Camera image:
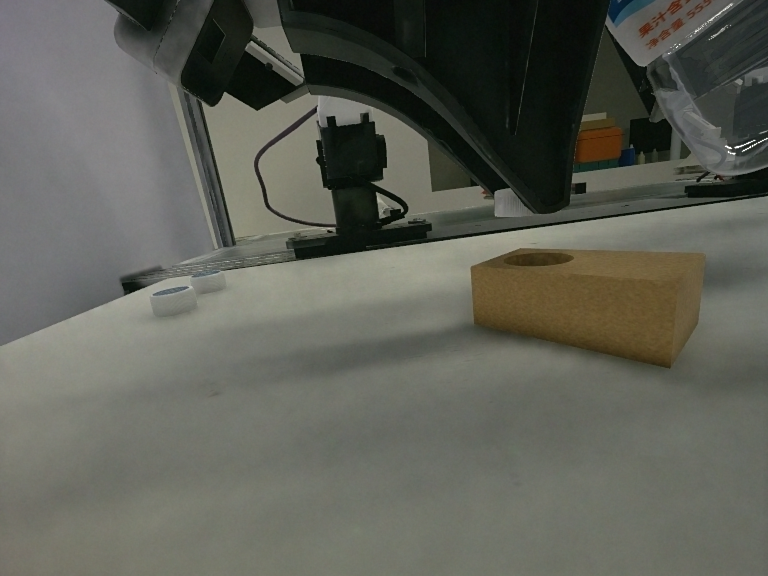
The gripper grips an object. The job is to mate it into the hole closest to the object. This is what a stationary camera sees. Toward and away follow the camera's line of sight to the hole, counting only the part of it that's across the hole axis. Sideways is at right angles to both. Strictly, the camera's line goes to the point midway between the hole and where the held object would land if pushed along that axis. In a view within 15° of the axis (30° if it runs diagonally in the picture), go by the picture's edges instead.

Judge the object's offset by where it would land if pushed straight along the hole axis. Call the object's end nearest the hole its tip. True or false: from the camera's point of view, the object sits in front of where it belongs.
False

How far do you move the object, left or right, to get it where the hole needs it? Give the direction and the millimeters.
4 mm right

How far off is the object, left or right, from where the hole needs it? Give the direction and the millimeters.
4 mm left

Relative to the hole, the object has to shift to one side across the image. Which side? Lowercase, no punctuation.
right
